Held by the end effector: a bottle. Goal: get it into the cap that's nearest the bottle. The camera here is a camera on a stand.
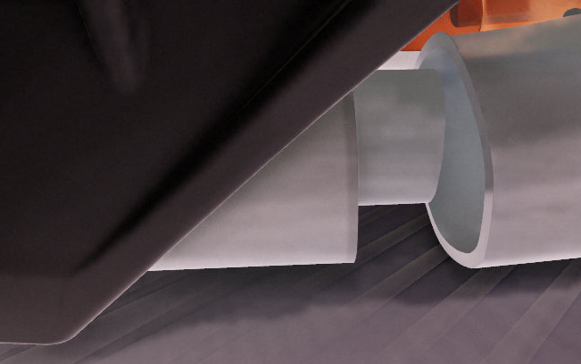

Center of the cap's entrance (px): x=440, y=149
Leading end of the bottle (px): x=427, y=139
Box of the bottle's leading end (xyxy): [412, 69, 448, 202]
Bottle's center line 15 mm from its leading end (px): x=324, y=143
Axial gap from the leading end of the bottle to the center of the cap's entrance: 2.2 mm
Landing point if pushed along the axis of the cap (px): x=442, y=137
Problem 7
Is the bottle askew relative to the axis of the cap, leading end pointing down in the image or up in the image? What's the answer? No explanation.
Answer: Down
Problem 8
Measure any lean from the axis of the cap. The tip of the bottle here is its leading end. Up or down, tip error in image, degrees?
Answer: Down 5°
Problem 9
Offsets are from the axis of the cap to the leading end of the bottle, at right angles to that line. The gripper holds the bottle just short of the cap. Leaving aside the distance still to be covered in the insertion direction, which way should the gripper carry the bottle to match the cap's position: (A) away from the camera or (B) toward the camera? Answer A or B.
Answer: A
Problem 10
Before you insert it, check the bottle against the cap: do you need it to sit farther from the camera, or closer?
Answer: Farther
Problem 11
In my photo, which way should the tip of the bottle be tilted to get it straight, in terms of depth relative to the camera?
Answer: Toward the camera
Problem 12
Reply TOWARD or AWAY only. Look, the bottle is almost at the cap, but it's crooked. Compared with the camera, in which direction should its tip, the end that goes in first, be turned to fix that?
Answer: TOWARD
